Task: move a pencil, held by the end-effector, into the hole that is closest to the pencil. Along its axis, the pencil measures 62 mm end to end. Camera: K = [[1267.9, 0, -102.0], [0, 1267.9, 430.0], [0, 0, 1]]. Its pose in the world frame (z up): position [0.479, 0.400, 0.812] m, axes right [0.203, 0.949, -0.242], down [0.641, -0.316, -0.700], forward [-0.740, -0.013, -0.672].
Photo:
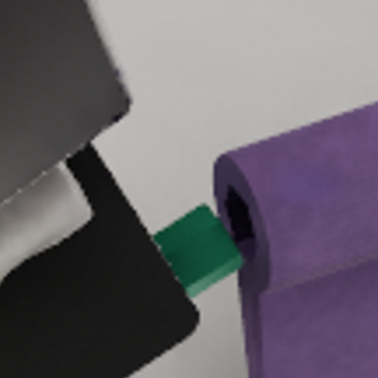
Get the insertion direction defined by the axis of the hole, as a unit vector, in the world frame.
[0.00, 1.00, 0.00]
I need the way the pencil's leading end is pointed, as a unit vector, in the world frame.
[-0.02, 0.95, 0.31]
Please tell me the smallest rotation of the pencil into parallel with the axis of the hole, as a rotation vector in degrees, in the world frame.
[-18, 0, -1]
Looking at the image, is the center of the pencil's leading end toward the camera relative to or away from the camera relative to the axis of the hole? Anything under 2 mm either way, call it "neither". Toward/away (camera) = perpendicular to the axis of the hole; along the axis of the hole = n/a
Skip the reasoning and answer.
neither
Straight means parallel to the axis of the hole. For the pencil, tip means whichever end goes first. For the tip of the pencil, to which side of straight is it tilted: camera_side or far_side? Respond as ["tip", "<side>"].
["tip", "camera_side"]
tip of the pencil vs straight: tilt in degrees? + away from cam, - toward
-11°
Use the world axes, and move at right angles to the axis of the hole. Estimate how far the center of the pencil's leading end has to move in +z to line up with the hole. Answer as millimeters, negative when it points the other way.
+0.5
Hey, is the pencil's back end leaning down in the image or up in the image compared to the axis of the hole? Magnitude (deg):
15° down
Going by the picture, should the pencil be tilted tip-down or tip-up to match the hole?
tip-down
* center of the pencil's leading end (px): (225, 233)
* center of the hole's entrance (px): (240, 224)
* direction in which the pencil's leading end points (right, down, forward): [0.82, -0.53, -0.21]
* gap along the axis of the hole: 1.8 mm
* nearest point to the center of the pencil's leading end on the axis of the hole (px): (225, 229)
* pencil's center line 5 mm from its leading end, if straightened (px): (181, 247)
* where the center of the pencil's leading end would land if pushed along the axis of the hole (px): (240, 227)
